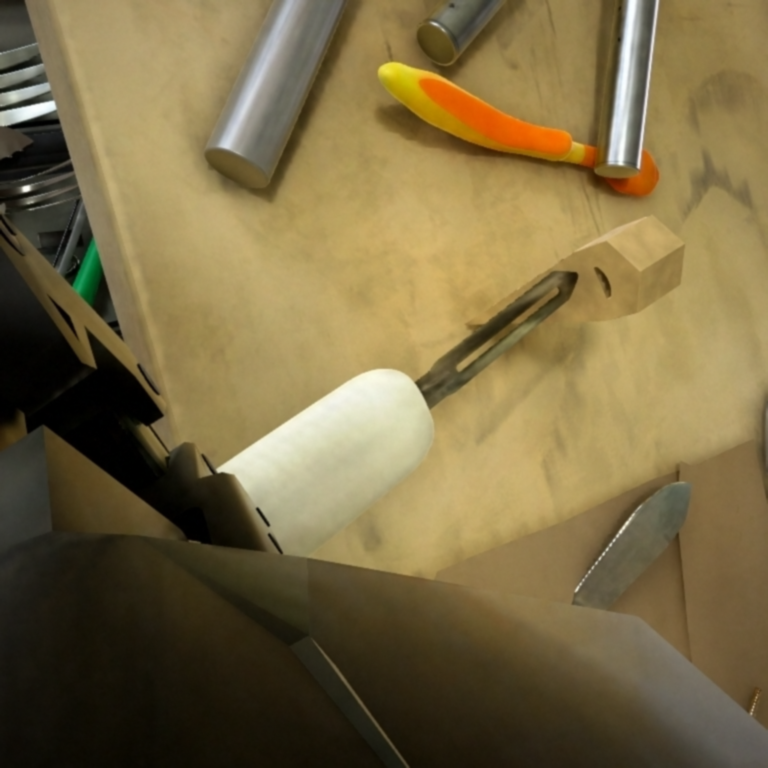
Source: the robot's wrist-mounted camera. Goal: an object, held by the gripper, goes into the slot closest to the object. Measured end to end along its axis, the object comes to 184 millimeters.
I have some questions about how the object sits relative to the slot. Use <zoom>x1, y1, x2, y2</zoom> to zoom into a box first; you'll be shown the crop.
<zoom>510, 200, 650, 340</zoom>
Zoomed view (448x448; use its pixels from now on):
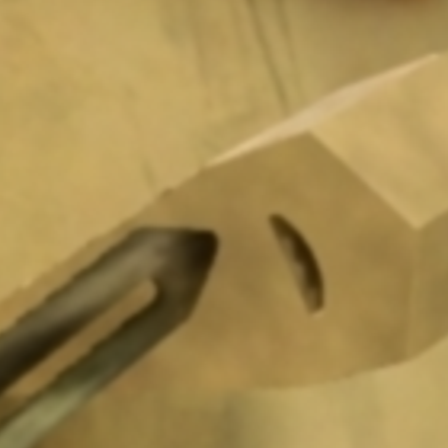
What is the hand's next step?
Tilt the object's rear end 4.6 degrees up in the image and 4.6 degrees toward the camera, pivoting on its leading end. Shift the object 6.2 mm down in the image and 1.1 mm toward the camera. Then push it straight in.
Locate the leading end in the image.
(215, 237)
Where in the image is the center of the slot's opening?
(302, 263)
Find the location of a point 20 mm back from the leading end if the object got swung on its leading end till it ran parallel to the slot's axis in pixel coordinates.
(78, 317)
